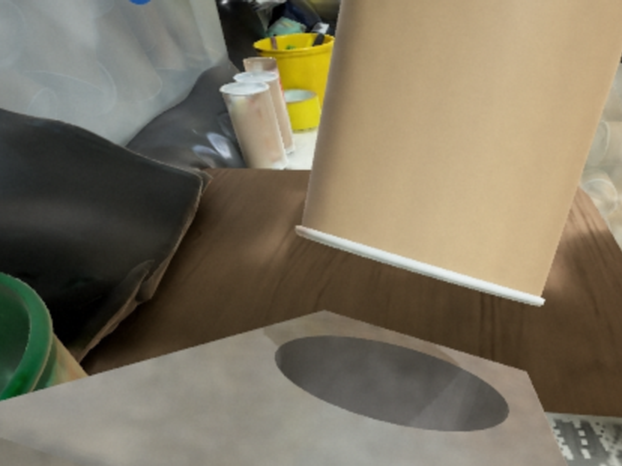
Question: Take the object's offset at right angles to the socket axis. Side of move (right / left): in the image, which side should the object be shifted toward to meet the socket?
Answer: Right
